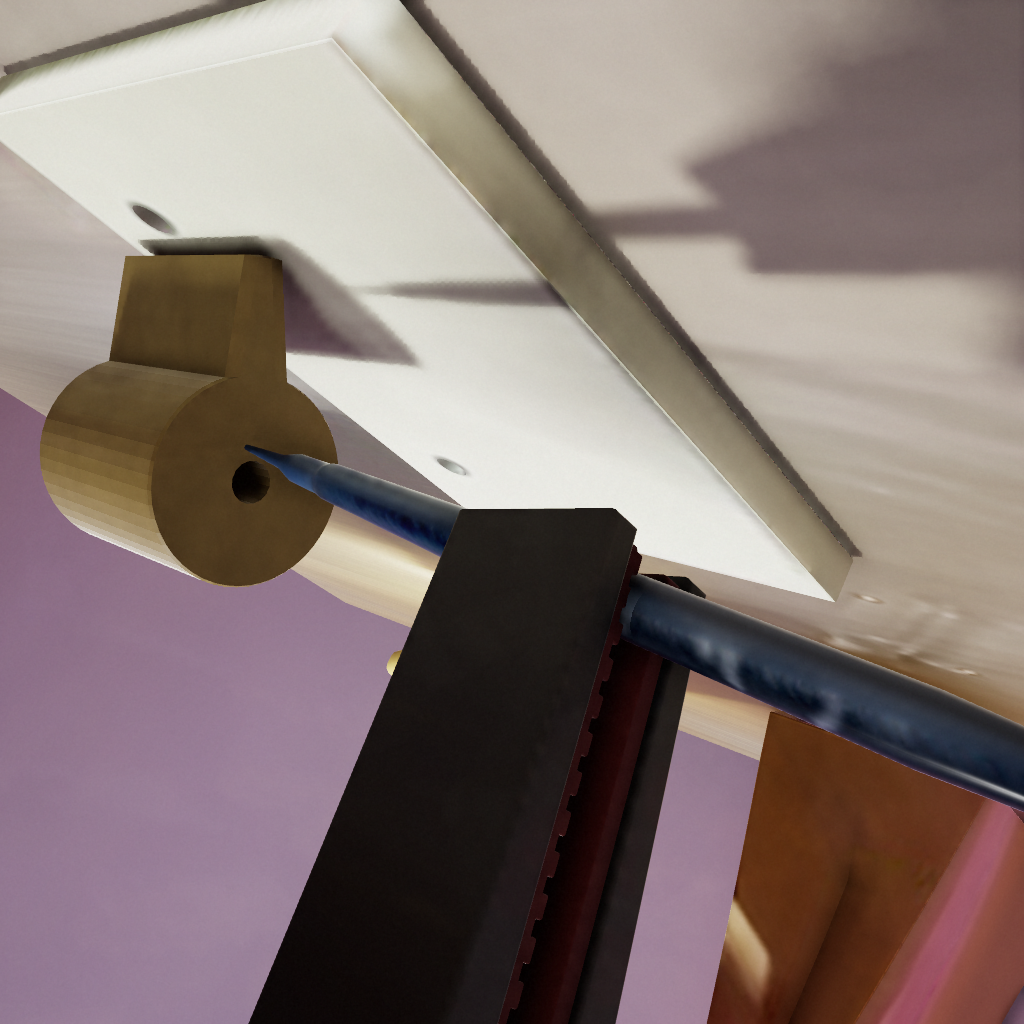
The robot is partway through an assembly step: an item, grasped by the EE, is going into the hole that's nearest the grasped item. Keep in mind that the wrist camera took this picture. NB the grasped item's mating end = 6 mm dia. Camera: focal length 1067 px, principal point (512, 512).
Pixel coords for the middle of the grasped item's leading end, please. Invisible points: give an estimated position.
(246, 447)

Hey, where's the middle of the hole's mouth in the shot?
(251, 482)

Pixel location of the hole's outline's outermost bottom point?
(245, 503)

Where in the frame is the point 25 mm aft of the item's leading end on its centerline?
(324, 479)

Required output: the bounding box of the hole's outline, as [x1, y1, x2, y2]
[231, 461, 270, 503]

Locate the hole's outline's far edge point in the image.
(269, 486)

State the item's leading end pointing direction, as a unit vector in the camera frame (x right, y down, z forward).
[-0.66, -0.24, 0.71]

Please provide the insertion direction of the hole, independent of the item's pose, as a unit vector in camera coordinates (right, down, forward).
[-0.70, -0.16, 0.69]

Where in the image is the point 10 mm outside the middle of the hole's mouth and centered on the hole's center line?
(283, 490)

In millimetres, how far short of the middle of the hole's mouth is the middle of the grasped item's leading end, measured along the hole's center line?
1.9 mm

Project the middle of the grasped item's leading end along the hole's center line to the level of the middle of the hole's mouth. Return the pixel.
(241, 446)

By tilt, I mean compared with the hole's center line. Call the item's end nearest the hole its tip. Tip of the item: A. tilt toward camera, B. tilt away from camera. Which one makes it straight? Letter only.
A

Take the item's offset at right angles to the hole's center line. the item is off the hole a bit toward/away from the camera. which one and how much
toward, 3.7 mm

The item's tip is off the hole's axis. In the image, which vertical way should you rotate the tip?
Down
